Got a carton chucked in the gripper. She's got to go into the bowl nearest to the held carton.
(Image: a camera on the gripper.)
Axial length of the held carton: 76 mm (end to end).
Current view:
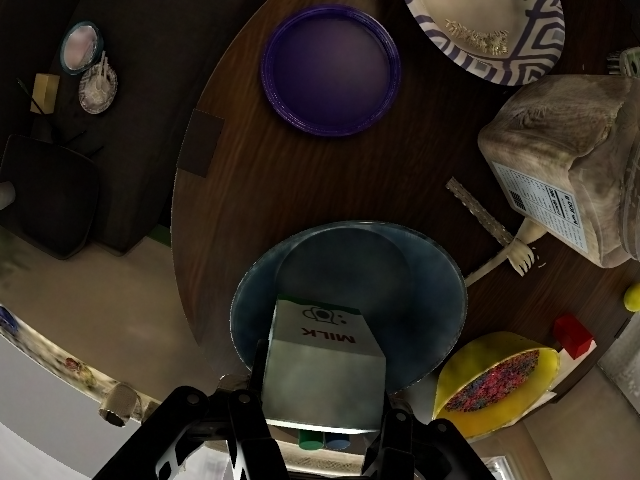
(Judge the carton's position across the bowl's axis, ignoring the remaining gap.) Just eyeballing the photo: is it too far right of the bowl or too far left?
It's too far left.

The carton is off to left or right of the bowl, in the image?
Left

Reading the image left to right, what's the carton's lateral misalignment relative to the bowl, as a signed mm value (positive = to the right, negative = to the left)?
-28.2 mm

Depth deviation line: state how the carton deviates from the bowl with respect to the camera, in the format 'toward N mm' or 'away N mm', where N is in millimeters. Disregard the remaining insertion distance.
toward 21.3 mm

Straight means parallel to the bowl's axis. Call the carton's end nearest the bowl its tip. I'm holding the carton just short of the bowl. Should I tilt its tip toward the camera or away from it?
Toward the camera.

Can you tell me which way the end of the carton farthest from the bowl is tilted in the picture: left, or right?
Right
